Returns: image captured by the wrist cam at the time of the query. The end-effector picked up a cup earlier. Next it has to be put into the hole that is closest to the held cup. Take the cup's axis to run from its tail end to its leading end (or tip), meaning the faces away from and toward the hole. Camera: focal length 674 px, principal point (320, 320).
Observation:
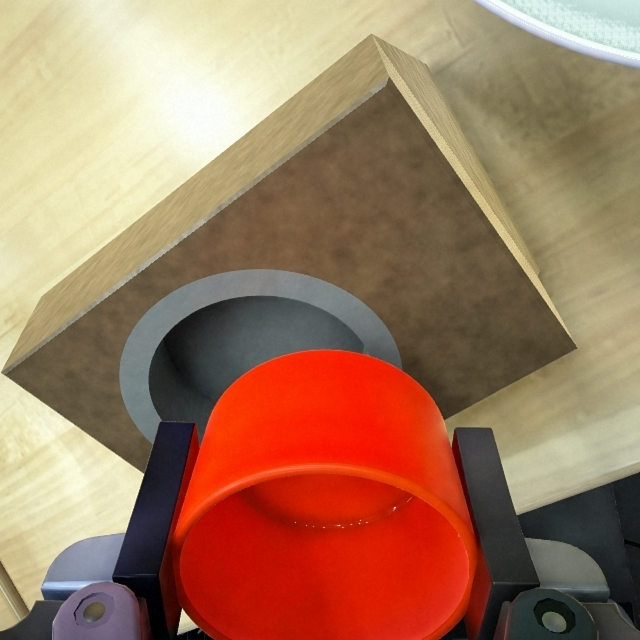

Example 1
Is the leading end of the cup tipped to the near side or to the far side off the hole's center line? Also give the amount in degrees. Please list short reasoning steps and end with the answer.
Leading end at (325, 441)
30 mm back along its center line: (323, 556)
If it were straight, that would be at (333, 564)
The difference has a component of 7.5 px to the near side
At about 3.4 px/mm, that's 7.5 / 3.4 = 2.2 mm
Its tail end leans asin(2.2 / 30) = 4° that way, so its leading end points to the far side
Final answer: far side, 4°

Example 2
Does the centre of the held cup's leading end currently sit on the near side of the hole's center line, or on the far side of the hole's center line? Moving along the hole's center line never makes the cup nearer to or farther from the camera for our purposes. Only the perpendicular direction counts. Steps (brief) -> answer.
Leading end at (325, 441), hole at (262, 389)
Gap along the axis ≈ 20.0 mm
Pushed straight in, it lands at (322, 380)
Its miss has a component of 8.2 px to the near side
Scale that way ≈ 3.16 px/mm
Offset = 8.2 / 3.16 = 2.6 mm
Final answer: near side

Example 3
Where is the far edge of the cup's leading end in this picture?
(323, 522)

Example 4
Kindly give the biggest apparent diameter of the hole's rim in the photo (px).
226 px

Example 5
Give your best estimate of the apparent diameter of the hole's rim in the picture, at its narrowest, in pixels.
170 px

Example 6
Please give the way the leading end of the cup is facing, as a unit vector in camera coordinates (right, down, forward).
[0.02, -0.52, 0.85]

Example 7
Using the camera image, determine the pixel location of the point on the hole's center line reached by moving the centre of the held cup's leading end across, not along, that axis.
(259, 451)
